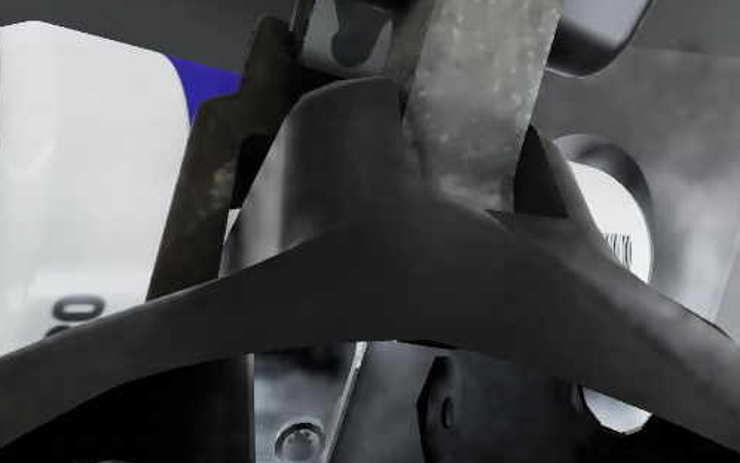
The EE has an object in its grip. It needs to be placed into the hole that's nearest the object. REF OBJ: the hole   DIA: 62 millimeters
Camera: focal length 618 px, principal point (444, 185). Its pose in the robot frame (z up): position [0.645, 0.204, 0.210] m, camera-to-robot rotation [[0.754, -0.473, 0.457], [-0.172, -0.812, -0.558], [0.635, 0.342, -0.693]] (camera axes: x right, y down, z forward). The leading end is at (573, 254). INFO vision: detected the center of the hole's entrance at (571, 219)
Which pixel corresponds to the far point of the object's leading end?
(508, 246)
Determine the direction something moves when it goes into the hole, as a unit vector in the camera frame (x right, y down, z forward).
[0.71, 0.11, 0.70]
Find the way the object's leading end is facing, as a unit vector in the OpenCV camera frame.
[0.72, 0.13, 0.68]
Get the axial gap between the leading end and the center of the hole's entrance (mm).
10.0 mm
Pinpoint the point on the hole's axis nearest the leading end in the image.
(555, 216)
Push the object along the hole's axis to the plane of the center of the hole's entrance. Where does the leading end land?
(589, 255)
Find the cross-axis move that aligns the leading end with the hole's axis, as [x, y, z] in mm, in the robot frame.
[5.4, 7.1, -12.1]
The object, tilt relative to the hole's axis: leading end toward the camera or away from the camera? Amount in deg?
Toward, 1°
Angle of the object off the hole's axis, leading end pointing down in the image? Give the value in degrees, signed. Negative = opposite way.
1
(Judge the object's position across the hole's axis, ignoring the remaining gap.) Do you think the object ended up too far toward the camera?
Yes
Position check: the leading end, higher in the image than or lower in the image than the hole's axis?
Lower
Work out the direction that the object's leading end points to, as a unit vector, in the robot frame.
[0.79, -0.61, 0.02]
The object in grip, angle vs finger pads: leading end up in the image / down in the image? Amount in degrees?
Down, 1°
